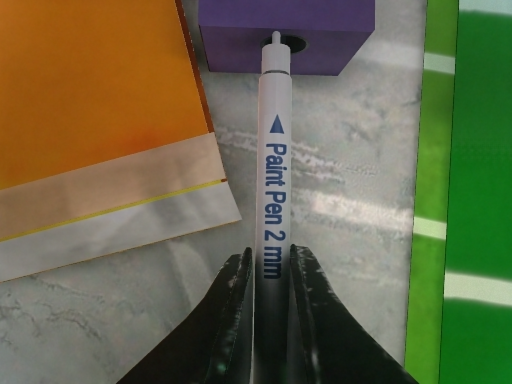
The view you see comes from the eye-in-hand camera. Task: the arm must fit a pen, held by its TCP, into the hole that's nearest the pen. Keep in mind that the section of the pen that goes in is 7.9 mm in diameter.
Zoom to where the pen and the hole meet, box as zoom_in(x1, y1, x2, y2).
zoom_in(180, 0, 360, 180)
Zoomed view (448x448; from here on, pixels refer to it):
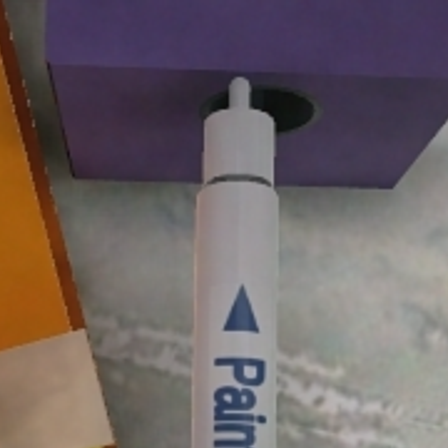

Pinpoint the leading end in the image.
[240, 78]

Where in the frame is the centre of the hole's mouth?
[260, 113]

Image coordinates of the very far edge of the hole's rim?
[259, 134]

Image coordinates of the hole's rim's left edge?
[206, 113]

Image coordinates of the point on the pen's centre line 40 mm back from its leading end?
[234, 424]

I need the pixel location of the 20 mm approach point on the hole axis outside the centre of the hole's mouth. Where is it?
[258, 270]

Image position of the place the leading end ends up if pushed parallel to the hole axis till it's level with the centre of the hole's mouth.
[240, 70]

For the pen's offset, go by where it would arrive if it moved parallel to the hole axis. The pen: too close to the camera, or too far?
Too close

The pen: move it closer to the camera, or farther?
Farther

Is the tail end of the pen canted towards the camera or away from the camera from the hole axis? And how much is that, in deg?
Towards, 4.8°
